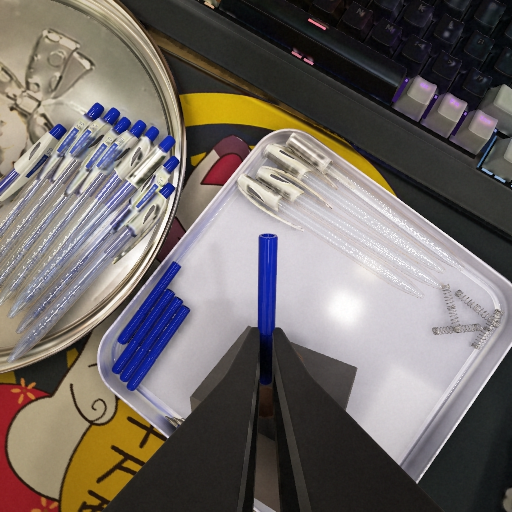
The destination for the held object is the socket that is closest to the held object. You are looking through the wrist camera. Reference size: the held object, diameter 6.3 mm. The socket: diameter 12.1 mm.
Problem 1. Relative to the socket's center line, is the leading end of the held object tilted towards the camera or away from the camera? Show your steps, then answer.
Leading end at (265, 381)
50 mm back along its center line: (267, 253)
If it were straight, that would be at (273, 265)
The difference has a component of 13.9 px away from the camera
At about 1.59 px/mm, that's 13.9 / 1.59 = 8.7 mm
Its tail end leans asin(8.7 / 50) = 10° that way, so its leading end points towards the camera
Answer: towards
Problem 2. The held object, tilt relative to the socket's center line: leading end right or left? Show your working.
Leading end at (265, 381)
50 mm back along its center line: (267, 253)
If it were straight, that would be at (273, 265)
The difference has a component of 6.5 px left
At about 3.27 px/mm, that's 6.5 / 3.27 = 2.0 mm
Its tail end leans asin(2.0 / 50) = 2° that way, so its leading end points right
Answer: right
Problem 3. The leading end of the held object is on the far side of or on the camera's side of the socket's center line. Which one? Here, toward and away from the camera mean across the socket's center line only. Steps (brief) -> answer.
Leading end at (265, 381), socket at (264, 401)
Gap along the axis ≈ 8.3 mm
Pushed straight in, it lands at (264, 395)
Its miss has a component of 6.0 px away from the camera
Scale that way ≈ 2.34 px/mm
Offset = 6.0 / 2.34 = 2.6 mm
Answer: far side
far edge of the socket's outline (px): (265, 387)
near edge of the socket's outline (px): (263, 416)
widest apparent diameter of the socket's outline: 33 px
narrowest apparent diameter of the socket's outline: 29 px
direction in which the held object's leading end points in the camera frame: [-0.01, 0.95, 0.32]
